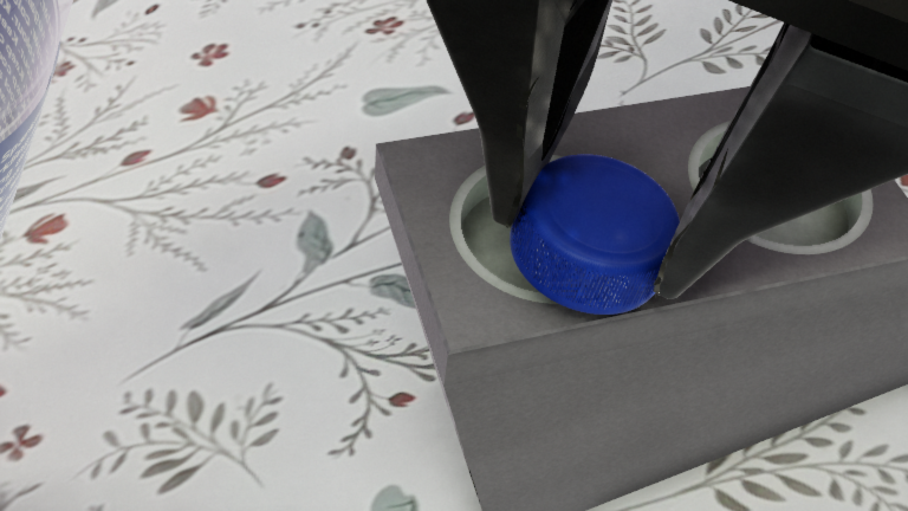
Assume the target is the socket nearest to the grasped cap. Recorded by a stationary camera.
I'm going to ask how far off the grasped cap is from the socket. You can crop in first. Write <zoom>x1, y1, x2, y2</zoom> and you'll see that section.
<zoom>350, 90, 750, 490</zoom>
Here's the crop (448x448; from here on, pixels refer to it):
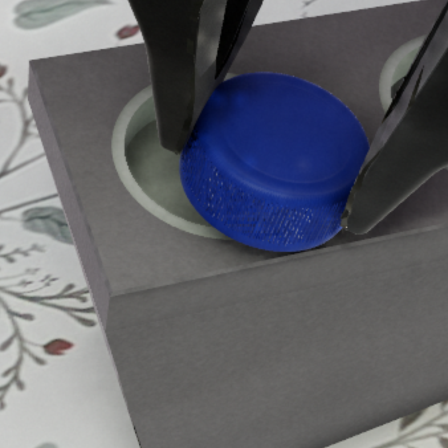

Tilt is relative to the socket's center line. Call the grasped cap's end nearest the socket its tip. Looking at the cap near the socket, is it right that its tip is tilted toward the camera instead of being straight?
Yes

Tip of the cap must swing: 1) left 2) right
2

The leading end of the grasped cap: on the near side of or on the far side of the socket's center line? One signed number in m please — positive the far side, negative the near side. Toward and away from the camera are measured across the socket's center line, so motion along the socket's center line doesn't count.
-0.0068

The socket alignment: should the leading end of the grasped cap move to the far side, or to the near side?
Far side
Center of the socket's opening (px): (221, 150)
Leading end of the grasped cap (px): (265, 181)
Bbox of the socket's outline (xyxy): [124, 79, 317, 229]
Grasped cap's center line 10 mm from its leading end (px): (282, 141)
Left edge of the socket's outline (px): (127, 126)
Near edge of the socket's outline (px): (200, 225)
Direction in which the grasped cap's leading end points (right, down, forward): [-0.18, 0.64, 0.74]
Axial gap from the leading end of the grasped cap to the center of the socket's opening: 0.0027 m
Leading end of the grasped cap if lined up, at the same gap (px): (223, 140)
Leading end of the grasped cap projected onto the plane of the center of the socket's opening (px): (262, 191)
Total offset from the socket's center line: 0.0110 m
